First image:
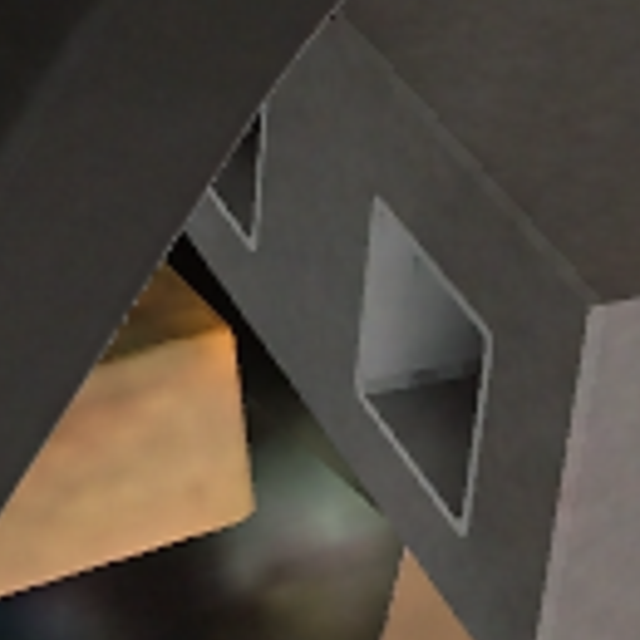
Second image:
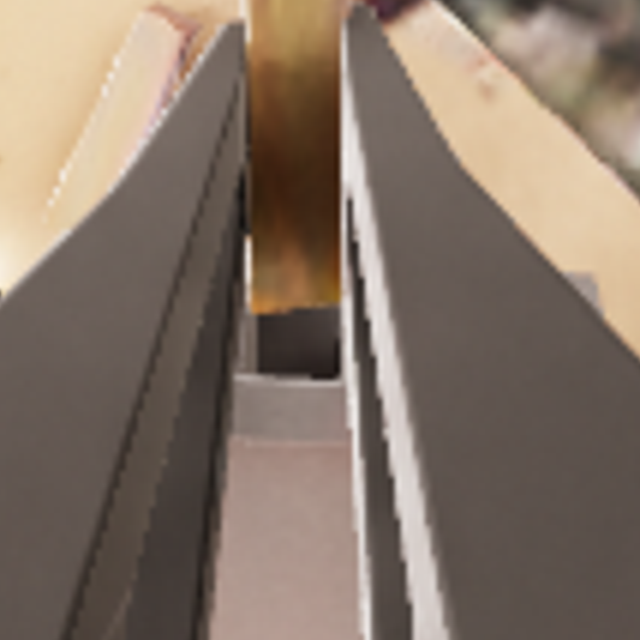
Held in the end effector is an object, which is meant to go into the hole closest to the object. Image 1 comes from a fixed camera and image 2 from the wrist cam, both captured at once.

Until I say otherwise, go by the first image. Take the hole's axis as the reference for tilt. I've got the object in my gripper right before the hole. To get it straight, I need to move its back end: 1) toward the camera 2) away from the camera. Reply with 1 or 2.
1
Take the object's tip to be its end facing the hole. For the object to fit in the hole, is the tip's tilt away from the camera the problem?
No
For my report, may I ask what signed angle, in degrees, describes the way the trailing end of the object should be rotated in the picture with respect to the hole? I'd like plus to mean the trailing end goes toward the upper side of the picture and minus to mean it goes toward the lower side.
+6°
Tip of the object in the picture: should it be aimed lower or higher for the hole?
lower
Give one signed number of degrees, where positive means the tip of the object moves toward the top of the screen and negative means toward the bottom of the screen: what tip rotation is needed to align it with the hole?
-6
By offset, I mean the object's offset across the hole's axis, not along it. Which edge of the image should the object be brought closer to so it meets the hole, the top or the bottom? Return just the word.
bottom
